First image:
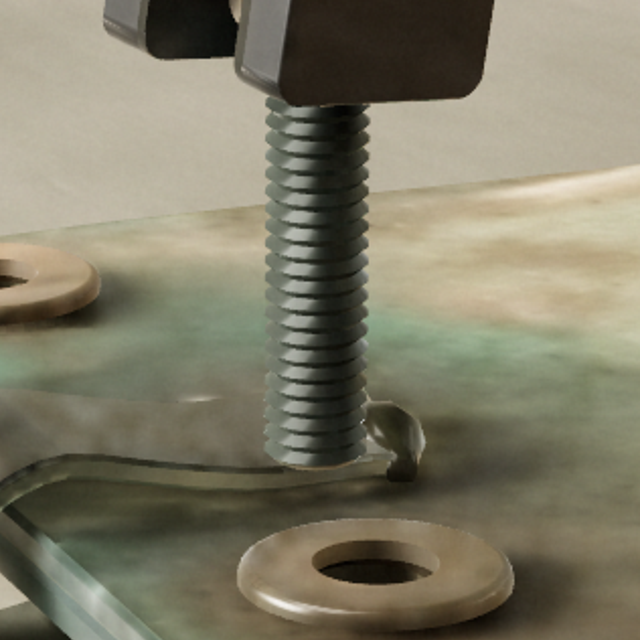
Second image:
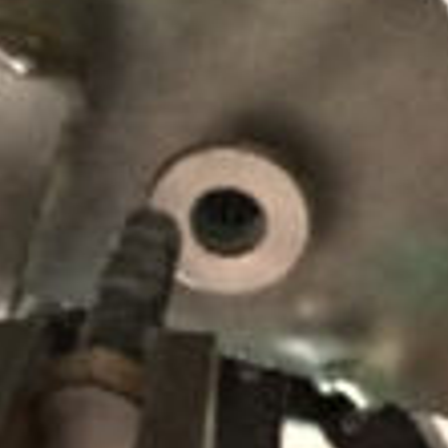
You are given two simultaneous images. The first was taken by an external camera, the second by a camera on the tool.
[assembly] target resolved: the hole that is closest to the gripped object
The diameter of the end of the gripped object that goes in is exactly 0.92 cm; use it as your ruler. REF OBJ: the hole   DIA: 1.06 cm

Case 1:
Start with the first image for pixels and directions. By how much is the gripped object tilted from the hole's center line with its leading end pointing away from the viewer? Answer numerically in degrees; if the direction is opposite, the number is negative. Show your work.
Leading end at (315, 455)
30 mm back along its center line: (317, 128)
If it were straight, that would be at (320, 126)
The difference has a component of 2.1 px toward the viewer
At about 3.13 px/mm, that's 2.1 / 3.13 = 0.7 mm
Its tail end leans asin(0.7 / 30) = 1° that way, so its leading end points away from the viewer
Answer: 1
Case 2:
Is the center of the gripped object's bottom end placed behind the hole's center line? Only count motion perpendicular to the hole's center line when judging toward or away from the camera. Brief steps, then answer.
The first image: leading end at (315, 455), hole at (375, 562)
The second image: leading end at (151, 234), hole at (228, 222)
Let g be the gap along the axis, d the offset away from the first image's camera, and s the offset to the right in the first image
s ≈ -5.4 mm
In the first image it looks 9.3 mm out along the axis: 0.94 g + 0.35 d = 9.3
In the second image it looks -9.7 mm across the axis (right is positive): -0.88 d + 0.48 s = -9.7
Solving: g = 6.9 mm, d = 8.1 mm
Answer: Yes
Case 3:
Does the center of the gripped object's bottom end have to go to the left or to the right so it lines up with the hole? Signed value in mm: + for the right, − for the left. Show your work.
Leading end at (315, 455), hole at (375, 562)
Gap along the axis ≈ 7.0 mm
Pushed straight in, it lands at (314, 530)
Its miss has a component of 61.8 px to the left
Scale that way ≈ 11.43 px/mm
Offset = 61.8 / 11.43 = 5.4 mm
Answer: 5.4
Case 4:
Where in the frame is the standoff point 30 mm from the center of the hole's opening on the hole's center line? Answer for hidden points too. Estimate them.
(381, 231)
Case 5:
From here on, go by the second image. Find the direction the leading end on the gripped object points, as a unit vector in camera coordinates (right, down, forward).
[0.08, -0.43, 0.90]
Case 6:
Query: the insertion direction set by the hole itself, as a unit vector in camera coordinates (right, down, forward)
[0.09, -0.41, 0.91]
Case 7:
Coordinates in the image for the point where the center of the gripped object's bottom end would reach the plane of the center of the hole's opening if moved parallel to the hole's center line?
(158, 212)
